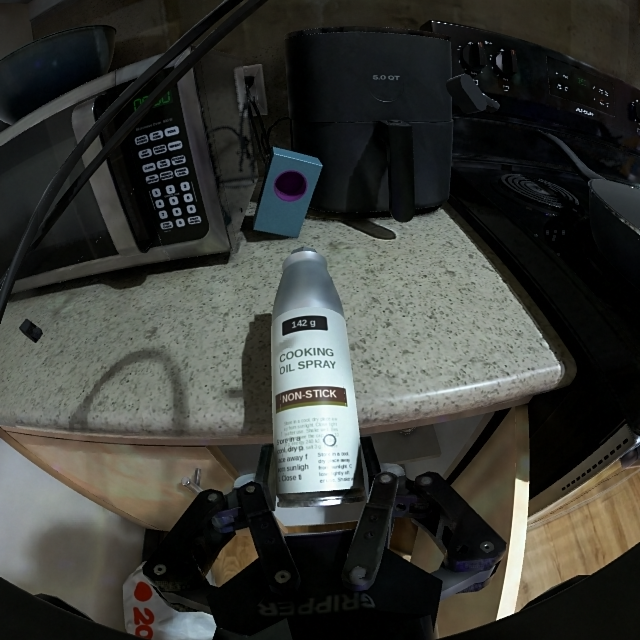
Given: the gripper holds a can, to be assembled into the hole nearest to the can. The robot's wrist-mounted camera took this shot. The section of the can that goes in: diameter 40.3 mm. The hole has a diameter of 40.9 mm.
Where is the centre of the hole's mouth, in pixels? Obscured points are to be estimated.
[290, 186]

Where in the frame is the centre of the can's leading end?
[304, 257]

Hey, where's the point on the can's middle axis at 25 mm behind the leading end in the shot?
[305, 280]

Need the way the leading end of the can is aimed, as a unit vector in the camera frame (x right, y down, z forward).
[-0.08, -0.85, 0.52]

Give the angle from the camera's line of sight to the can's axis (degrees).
48

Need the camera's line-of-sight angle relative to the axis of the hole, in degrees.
19

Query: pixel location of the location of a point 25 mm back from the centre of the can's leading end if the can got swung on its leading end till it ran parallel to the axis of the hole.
[308, 274]

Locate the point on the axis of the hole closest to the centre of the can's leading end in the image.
[309, 258]

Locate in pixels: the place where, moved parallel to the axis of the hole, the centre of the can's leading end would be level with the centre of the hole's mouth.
[287, 185]

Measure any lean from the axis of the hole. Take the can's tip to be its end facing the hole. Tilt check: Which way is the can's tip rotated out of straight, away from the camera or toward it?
The tip is rotated 15° toward the camera.

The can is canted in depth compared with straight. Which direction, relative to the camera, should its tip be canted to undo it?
Away from the camera

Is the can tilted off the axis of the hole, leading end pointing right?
Yes

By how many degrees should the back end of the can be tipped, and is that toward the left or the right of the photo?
7°, toward the right.

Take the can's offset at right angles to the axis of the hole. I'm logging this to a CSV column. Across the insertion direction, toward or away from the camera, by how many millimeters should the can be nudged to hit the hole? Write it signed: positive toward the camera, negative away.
-3

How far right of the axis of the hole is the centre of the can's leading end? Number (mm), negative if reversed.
-4

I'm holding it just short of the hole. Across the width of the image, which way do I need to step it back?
To the right.
